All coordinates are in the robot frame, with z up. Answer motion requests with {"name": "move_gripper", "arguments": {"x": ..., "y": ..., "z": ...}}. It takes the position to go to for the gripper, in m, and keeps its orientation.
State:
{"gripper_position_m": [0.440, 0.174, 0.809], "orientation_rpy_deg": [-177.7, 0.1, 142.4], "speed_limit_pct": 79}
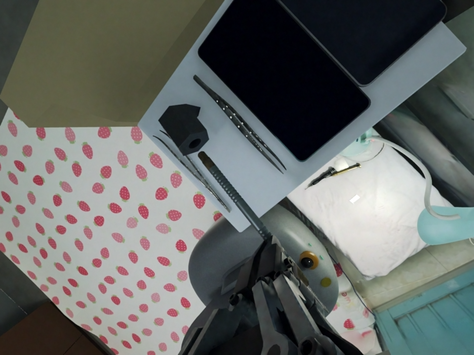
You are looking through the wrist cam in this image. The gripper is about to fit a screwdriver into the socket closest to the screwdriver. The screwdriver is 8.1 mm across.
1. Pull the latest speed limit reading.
79%
